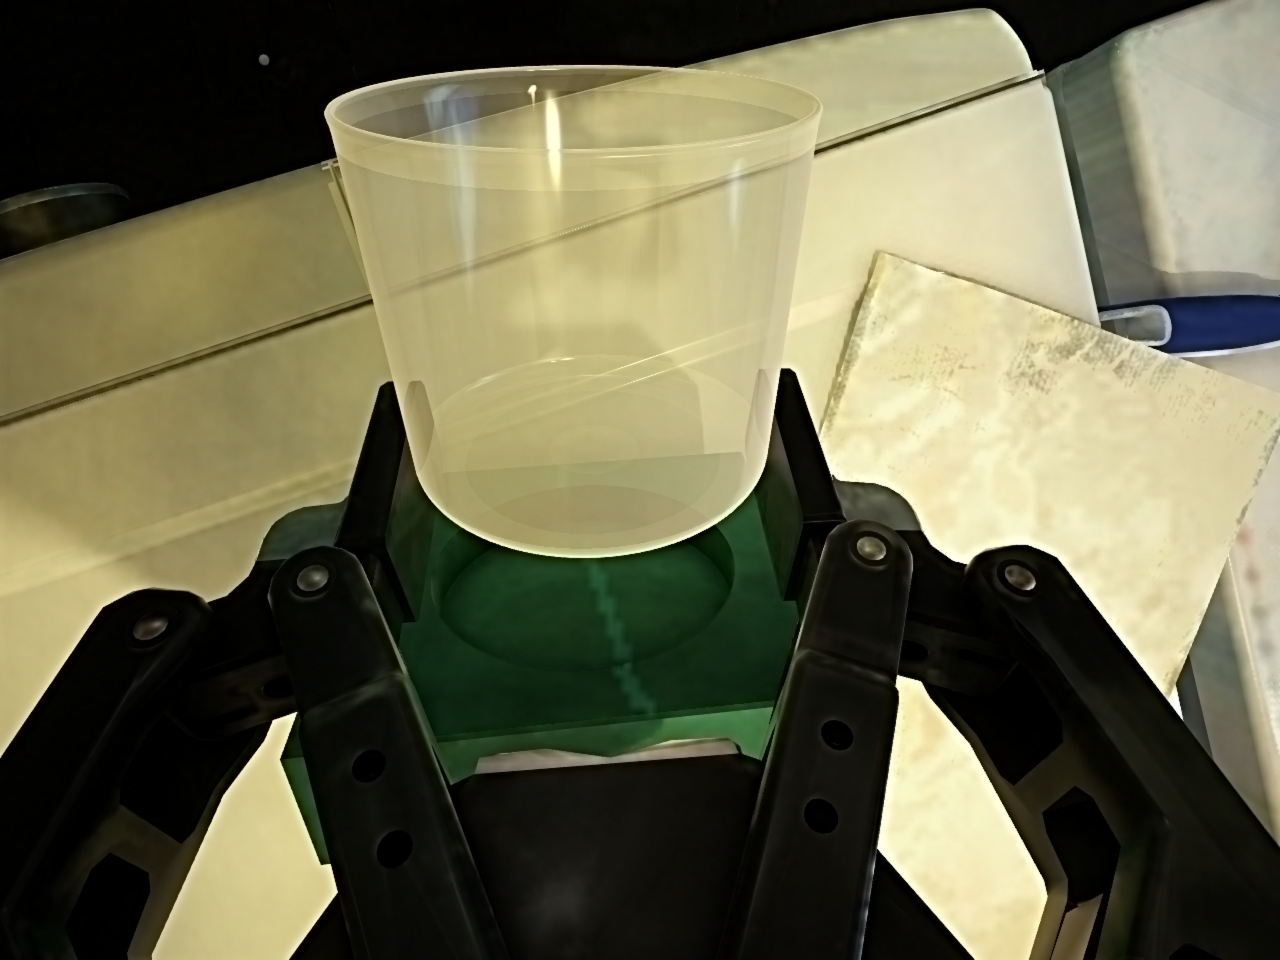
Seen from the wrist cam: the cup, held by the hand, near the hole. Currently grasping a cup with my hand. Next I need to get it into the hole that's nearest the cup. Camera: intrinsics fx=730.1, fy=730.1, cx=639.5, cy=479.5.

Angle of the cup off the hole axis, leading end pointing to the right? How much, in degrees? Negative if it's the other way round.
0

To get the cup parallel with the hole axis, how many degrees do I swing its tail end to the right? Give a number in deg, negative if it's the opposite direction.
0

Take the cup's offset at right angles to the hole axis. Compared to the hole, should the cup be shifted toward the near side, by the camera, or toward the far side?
Toward the far side, 16.8 mm.

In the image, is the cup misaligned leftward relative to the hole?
No

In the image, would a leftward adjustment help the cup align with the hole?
Yes

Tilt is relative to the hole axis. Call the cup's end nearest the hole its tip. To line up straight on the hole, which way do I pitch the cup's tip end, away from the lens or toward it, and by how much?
Toward the lens, 6°

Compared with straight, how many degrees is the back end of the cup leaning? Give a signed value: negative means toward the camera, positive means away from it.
-6°

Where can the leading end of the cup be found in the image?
(593, 452)

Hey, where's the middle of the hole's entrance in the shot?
(584, 561)

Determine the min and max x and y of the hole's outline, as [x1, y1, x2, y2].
[431, 485, 734, 669]

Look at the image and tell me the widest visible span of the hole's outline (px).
304

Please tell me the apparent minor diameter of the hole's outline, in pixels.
183

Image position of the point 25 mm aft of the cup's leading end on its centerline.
(587, 323)

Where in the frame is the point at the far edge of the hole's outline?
(580, 485)

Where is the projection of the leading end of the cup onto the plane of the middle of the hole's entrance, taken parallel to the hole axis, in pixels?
(601, 608)

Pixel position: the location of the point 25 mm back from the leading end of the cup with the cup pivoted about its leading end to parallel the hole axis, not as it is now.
(586, 317)

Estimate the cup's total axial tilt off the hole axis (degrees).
6
